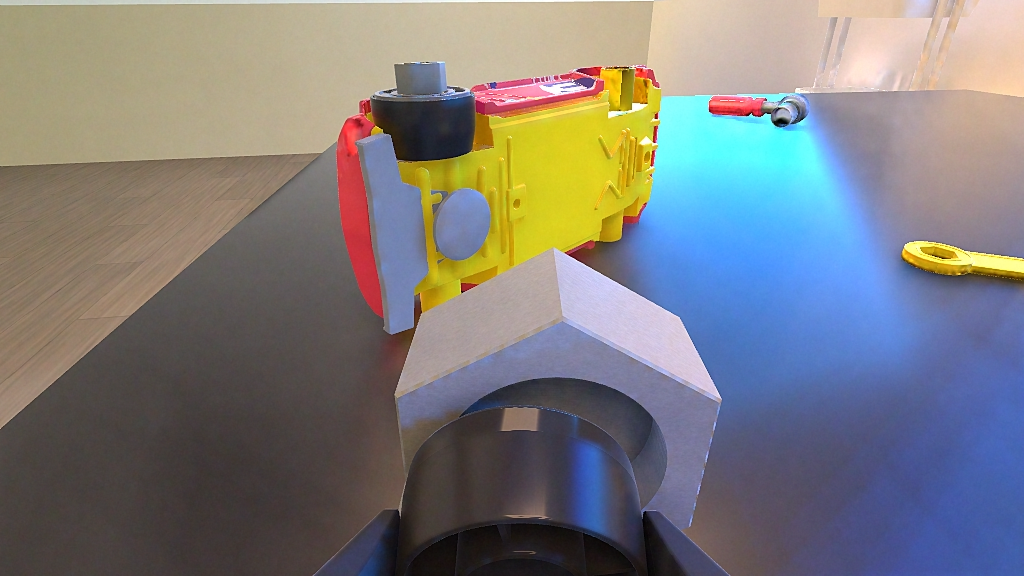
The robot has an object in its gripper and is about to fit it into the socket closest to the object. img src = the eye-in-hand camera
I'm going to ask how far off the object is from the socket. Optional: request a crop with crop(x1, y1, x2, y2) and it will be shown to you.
crop(270, 86, 760, 576)
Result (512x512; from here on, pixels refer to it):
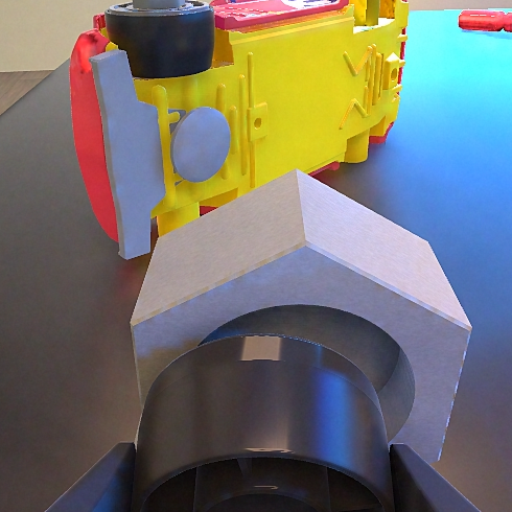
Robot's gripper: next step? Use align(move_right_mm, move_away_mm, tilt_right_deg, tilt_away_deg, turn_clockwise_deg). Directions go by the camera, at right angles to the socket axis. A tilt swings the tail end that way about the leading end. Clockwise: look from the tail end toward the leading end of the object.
align(7.2, 0.1, 0, -4, 0)
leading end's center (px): (261, 415)
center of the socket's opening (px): (296, 398)
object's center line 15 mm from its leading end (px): (262, 486)
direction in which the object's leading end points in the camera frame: [0.01, -0.53, 0.85]
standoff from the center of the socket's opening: 4.2 mm
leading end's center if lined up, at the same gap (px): (297, 414)
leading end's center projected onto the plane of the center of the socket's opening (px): (261, 399)
